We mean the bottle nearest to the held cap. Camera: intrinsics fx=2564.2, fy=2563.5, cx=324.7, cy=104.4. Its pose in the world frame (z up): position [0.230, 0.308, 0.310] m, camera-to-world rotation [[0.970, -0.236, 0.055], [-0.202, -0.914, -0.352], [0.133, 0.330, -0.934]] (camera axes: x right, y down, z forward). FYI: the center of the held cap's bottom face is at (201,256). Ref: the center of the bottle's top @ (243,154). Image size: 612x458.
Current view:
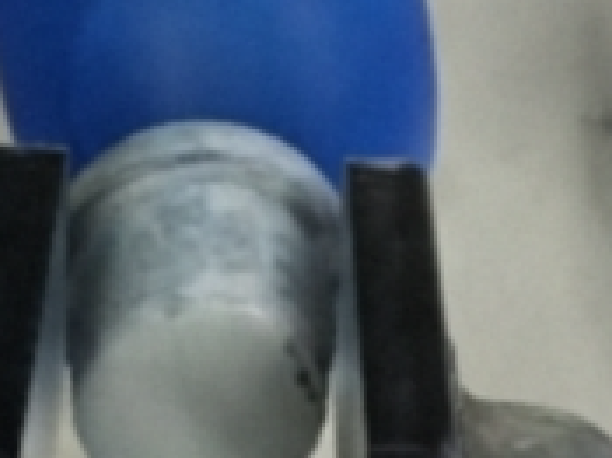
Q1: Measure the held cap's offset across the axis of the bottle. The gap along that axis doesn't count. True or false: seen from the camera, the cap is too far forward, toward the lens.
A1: False
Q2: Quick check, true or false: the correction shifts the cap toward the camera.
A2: True
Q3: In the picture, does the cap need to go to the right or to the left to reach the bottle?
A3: It needs to go to the right.
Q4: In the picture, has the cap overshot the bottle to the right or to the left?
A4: It has overshot to the left.
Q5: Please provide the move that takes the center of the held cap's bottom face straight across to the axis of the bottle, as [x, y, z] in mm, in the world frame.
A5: [5.5, 6.0, 0.0]
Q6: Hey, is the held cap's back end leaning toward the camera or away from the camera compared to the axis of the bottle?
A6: away
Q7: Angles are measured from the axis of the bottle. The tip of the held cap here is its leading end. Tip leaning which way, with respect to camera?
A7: Toward the camera.
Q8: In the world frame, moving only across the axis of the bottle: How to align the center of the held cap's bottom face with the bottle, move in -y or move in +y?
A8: +y
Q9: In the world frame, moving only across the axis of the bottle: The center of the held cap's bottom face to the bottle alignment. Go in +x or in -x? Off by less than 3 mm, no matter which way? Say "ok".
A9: +x
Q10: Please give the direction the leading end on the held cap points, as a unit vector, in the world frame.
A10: [0.11, 0.08, -0.99]
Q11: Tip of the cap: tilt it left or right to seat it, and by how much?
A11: Left by 6°
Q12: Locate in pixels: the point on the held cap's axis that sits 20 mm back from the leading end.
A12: (200,381)
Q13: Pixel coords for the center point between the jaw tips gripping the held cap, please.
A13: (203,248)
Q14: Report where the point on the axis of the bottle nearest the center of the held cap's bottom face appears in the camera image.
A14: (249,175)
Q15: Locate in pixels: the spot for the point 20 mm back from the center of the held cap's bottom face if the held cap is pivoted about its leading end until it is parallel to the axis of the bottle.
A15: (224,357)
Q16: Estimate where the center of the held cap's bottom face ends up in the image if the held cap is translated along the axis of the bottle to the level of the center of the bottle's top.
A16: (196,234)
